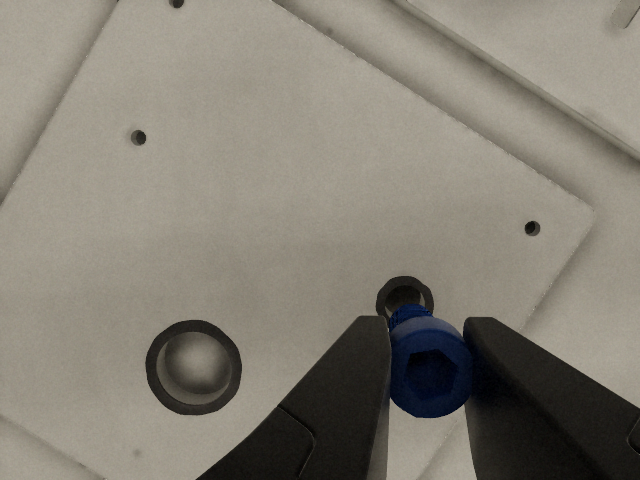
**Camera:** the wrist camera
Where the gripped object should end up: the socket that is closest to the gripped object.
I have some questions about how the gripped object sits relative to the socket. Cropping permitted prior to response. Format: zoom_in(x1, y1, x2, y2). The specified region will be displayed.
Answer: zoom_in(300, 220, 470, 390)
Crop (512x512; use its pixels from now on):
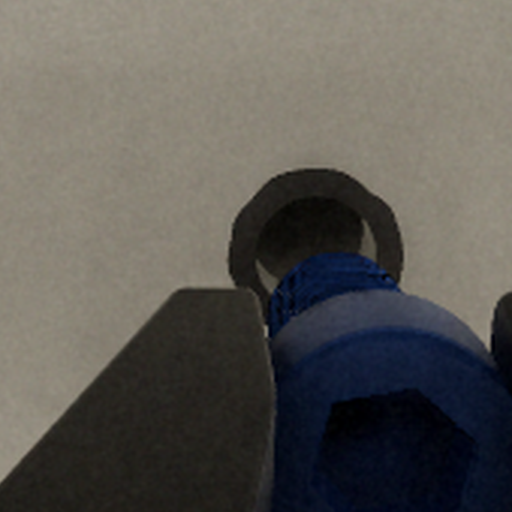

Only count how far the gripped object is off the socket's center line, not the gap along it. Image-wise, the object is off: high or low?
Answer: High

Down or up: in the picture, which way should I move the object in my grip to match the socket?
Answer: down

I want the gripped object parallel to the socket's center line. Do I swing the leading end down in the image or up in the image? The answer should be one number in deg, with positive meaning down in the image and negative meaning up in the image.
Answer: 0

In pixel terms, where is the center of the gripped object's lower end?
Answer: x=335, y=318

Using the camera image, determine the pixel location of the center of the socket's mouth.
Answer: x=315, y=256

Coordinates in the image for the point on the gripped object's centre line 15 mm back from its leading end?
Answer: x=361, y=386

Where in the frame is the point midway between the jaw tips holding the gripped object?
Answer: x=343, y=390

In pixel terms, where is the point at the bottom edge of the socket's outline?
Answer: x=315, y=315

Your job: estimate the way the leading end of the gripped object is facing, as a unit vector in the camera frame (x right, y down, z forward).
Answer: [0.03, -0.12, 0.99]

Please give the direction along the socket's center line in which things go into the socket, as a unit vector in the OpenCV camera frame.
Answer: [0.04, -0.12, 0.99]

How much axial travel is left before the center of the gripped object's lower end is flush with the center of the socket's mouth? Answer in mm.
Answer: Can't tell exactly from nearly end-on: probably 30 to 47 mm. A look from the side would help.

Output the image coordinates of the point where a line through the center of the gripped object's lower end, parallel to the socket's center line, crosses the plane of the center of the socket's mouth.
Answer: x=296, y=211

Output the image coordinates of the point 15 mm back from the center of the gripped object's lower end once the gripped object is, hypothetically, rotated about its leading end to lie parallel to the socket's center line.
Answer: x=361, y=385
